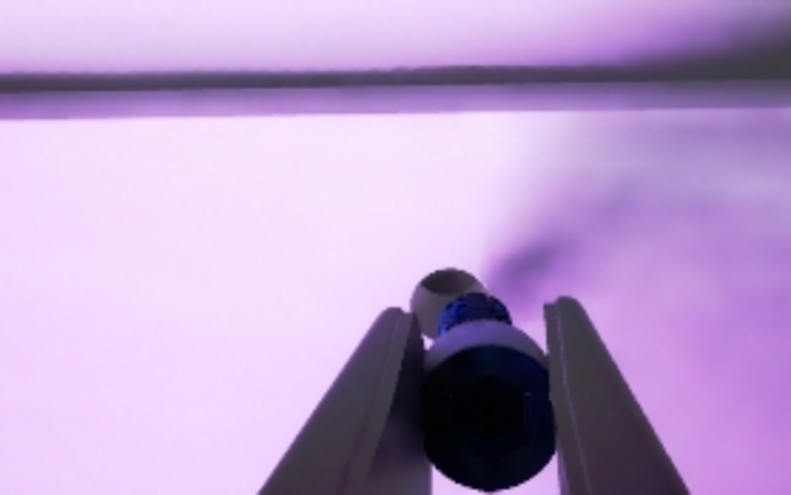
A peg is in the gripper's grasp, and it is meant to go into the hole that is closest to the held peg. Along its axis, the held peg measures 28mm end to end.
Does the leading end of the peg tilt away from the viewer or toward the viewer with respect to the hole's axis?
Away
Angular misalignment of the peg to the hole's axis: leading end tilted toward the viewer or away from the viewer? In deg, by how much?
10 deg away
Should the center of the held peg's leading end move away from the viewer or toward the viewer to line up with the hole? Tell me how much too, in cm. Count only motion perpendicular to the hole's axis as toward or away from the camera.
0.04 cm away
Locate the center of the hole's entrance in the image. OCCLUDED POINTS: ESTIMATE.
[450, 306]
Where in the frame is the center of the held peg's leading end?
[475, 327]
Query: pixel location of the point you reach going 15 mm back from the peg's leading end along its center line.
[482, 370]
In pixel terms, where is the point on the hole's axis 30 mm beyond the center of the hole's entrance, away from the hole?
[462, 448]
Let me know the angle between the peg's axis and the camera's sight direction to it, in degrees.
15
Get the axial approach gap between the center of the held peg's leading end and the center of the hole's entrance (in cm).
0.71
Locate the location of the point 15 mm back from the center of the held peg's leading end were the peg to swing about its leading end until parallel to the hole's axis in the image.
[484, 396]
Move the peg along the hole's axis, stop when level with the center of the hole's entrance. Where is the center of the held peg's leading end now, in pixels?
[471, 300]
